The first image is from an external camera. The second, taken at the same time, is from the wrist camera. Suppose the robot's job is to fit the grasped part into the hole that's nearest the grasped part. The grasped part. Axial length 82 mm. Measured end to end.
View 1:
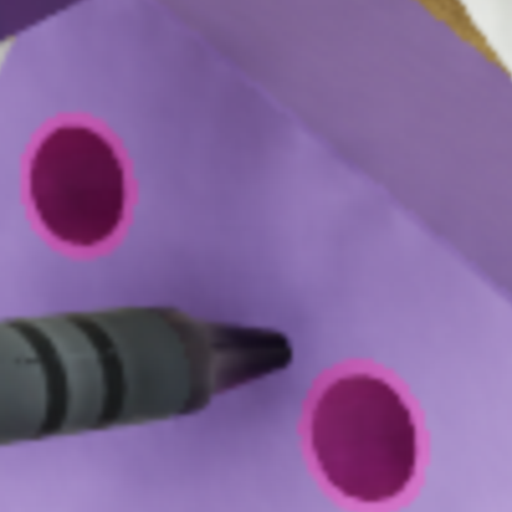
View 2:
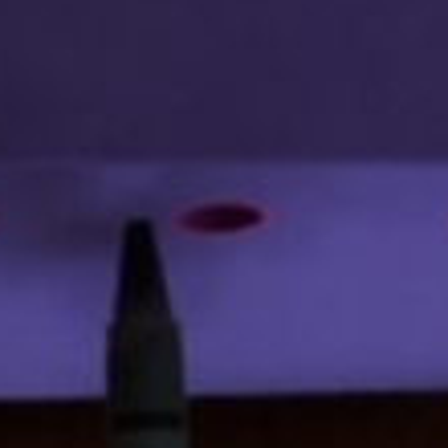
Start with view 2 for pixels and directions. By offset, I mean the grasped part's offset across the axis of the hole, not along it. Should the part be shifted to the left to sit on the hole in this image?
No

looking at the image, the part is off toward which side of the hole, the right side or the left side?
the left side

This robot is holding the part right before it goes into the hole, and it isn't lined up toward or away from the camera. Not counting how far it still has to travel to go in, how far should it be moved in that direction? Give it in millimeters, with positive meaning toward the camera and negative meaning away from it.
-2.6 mm

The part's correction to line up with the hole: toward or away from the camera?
Away
